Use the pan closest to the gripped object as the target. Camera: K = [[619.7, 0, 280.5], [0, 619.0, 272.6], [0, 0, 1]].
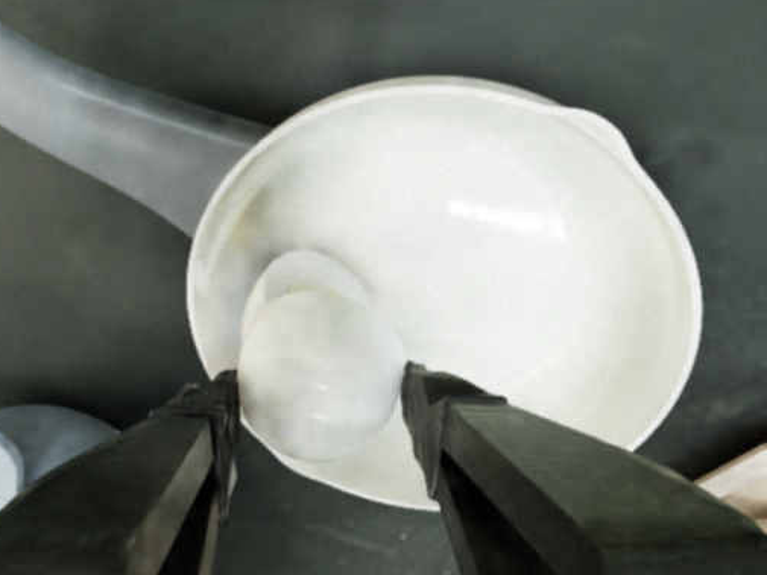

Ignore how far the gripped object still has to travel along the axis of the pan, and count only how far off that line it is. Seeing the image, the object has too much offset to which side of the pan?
The left
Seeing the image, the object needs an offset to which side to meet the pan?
The right
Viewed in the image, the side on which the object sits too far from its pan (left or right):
Left
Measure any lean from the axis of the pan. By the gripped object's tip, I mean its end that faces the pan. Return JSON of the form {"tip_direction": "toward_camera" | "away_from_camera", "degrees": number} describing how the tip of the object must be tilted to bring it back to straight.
{"tip_direction": "away_from_camera", "degrees": 5.3}
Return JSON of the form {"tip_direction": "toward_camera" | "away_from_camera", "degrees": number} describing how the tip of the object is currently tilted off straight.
{"tip_direction": "toward_camera", "degrees": 5.3}
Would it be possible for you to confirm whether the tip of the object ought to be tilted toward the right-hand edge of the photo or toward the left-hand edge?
It ought to be tilted toward the right-hand edge.
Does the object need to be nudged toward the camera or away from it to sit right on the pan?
Toward it
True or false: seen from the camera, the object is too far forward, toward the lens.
False
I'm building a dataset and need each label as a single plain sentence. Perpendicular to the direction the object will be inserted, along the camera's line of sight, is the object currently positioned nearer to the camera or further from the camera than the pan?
It is positioned further from the camera.
